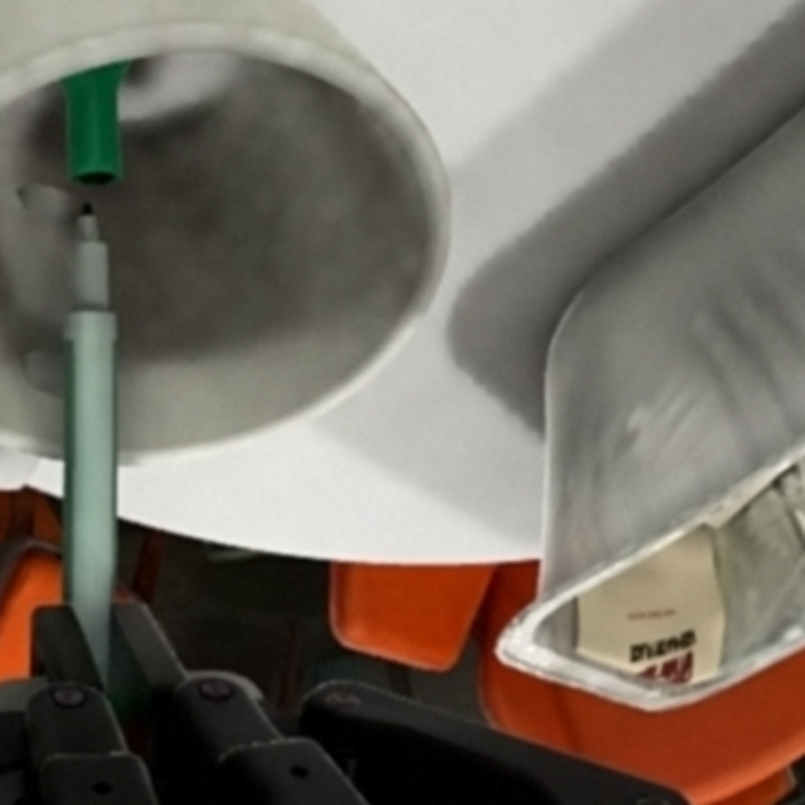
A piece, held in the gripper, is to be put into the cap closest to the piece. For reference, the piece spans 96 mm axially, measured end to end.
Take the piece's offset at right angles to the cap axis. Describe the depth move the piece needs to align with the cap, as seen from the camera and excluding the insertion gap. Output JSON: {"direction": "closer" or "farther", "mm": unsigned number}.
{"direction": "farther", "mm": 4}

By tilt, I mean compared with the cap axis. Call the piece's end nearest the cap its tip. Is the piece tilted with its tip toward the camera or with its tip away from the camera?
It's tilted 4° with its tip toward the camera.

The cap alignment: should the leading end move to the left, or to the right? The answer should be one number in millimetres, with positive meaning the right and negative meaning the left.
2

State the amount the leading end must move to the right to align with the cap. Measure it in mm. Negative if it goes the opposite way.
2
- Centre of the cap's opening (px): (95, 178)
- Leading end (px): (86, 201)
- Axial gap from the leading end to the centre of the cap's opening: 6 mm
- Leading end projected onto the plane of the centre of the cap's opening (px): (85, 172)
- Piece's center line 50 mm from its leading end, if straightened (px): (93, 469)
